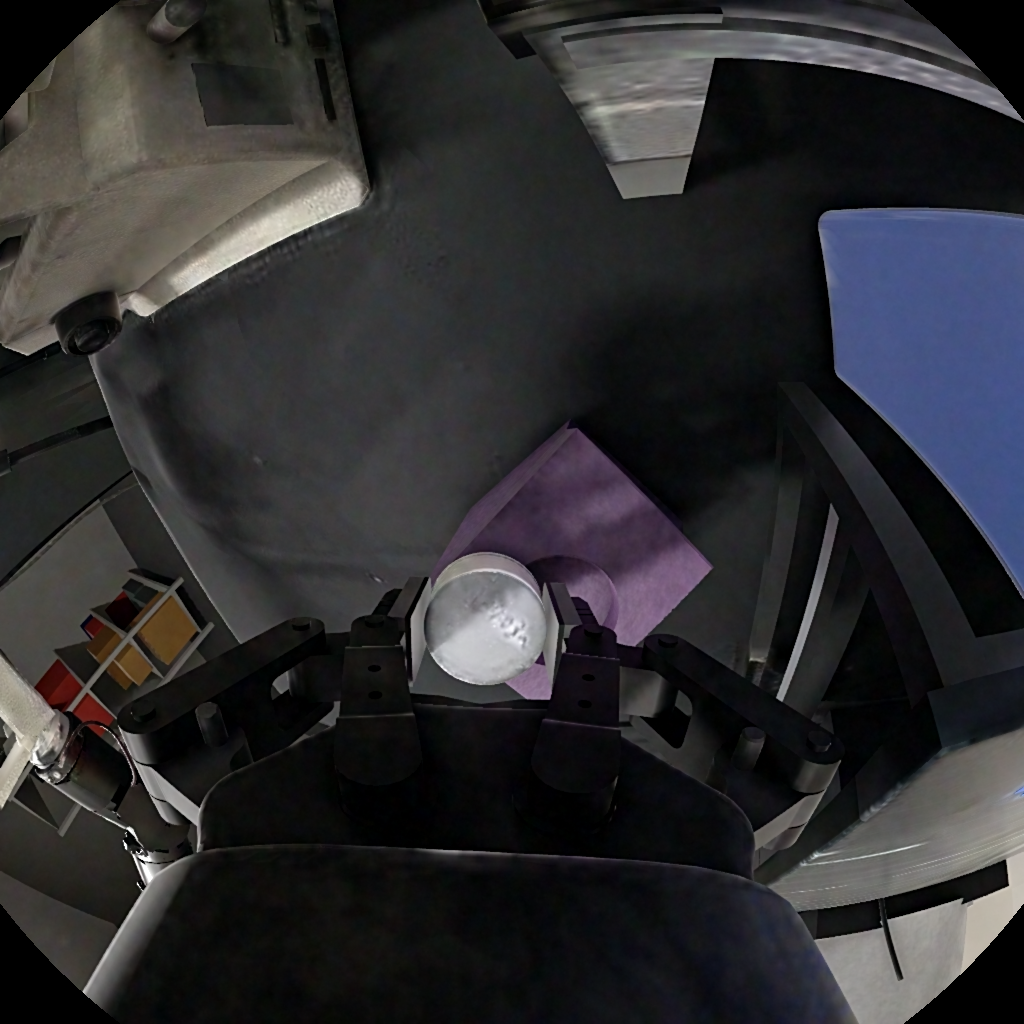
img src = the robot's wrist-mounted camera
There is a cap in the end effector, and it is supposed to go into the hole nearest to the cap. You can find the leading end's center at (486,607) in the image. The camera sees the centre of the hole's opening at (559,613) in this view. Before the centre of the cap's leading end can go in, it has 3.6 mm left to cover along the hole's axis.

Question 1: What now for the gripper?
Swing the cap's tail end 3.8 degrees left and 3.5 degrees farther from the camera, pivoting on its leading end. Shift the cap 26.5 mm right and 4.9 mm farther from the camera. Then push it straight in.
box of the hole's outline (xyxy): [497, 554, 618, 666]
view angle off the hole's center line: 23.6 degrees
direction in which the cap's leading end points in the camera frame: [-0.05, -0.11, 0.99]
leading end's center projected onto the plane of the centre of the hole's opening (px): (486,603)
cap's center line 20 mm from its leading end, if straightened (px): (481,630)
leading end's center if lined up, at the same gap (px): (559,617)
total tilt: 5.1 degrees
